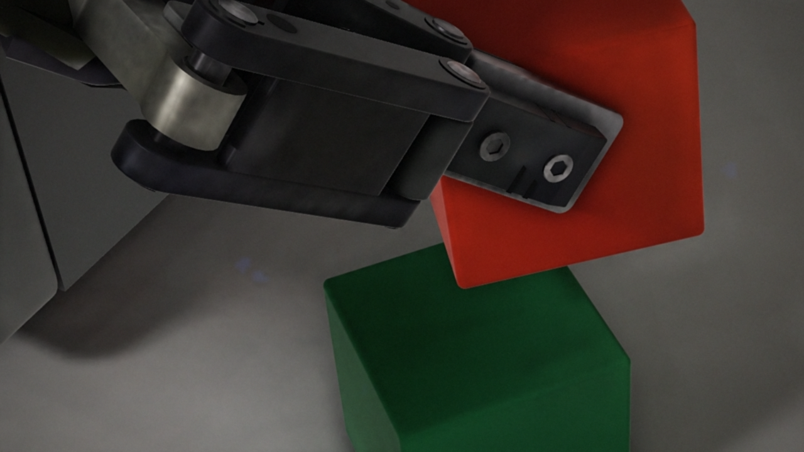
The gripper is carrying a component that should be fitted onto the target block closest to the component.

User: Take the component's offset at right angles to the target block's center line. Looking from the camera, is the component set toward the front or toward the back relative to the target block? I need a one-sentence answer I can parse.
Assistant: It is set toward the back.

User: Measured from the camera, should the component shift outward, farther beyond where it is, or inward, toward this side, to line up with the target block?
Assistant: Inward

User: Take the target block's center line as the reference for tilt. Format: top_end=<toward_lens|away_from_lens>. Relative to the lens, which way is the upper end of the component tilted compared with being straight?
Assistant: top_end=away_from_lens

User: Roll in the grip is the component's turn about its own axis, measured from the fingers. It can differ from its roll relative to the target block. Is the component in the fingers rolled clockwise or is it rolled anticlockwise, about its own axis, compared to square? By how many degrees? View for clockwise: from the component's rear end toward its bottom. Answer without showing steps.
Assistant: 13° clockwise

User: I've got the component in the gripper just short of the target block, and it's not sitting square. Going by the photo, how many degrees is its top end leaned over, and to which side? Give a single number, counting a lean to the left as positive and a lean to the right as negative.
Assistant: 4°

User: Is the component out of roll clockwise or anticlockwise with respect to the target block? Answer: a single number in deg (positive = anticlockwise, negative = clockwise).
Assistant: -10

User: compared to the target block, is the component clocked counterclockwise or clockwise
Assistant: clockwise

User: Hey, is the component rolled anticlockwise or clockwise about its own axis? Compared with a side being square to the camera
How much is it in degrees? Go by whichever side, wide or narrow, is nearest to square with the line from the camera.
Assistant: 10° anticlockwise

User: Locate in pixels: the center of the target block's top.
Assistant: x=471, y=317

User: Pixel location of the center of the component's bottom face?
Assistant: x=552, y=191

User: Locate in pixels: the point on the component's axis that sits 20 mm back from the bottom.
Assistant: x=543, y=112

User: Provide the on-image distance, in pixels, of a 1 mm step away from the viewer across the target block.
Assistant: 3.4

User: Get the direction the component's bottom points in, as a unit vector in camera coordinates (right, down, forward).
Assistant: [0.14, 0.77, 0.62]

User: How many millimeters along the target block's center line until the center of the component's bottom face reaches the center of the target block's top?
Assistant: 18.7 mm

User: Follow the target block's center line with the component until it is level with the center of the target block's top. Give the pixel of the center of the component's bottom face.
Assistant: x=554, y=257
